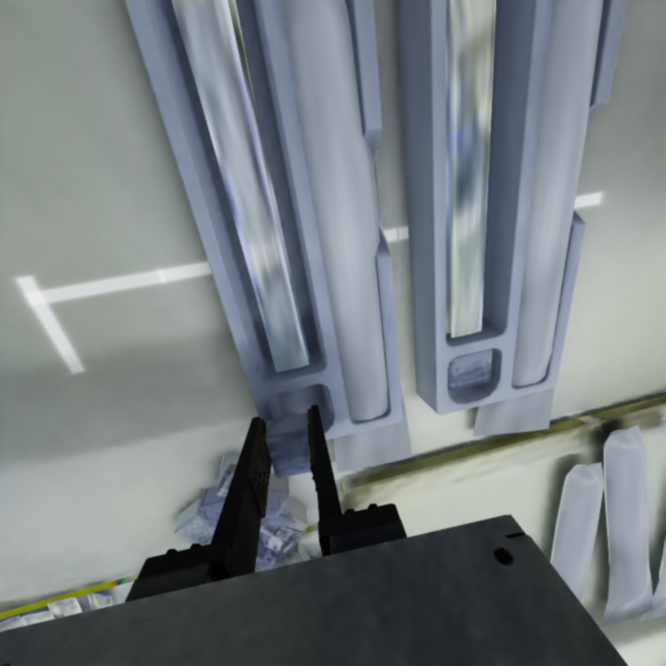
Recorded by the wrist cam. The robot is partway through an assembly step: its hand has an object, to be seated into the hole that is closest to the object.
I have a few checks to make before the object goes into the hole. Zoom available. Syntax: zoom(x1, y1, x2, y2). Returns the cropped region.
zoom(230, 370, 390, 530)
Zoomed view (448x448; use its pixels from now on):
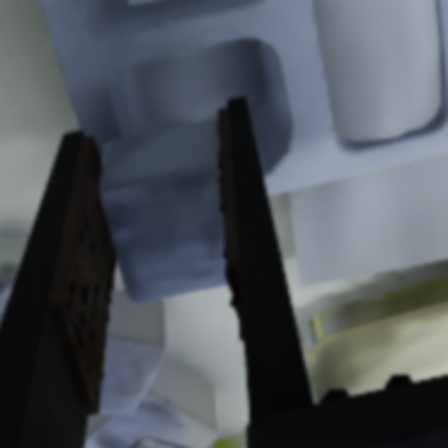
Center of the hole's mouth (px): (204, 118)
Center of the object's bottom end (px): (178, 181)
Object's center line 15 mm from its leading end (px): (177, 231)
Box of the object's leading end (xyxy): [102, 113, 249, 246]
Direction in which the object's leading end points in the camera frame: [-0.11, -0.38, 0.92]
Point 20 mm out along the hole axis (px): (211, 181)
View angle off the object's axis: 41°
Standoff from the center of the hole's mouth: 0.0027 m
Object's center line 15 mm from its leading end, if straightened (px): (181, 231)
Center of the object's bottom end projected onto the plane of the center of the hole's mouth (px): (177, 173)
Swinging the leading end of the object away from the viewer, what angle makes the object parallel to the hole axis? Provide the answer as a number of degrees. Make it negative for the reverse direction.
-1
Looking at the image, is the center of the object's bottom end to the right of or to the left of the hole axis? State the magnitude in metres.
Left, 0.0070 m
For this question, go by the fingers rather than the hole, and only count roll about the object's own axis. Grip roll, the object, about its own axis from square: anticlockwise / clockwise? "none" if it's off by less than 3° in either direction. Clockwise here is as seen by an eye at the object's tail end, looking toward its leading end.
none
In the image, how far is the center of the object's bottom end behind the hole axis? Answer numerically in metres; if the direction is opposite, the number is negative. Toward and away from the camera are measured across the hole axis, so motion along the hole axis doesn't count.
0.0142
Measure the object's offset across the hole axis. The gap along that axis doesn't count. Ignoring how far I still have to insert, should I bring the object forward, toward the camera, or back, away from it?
I should bring it forward.
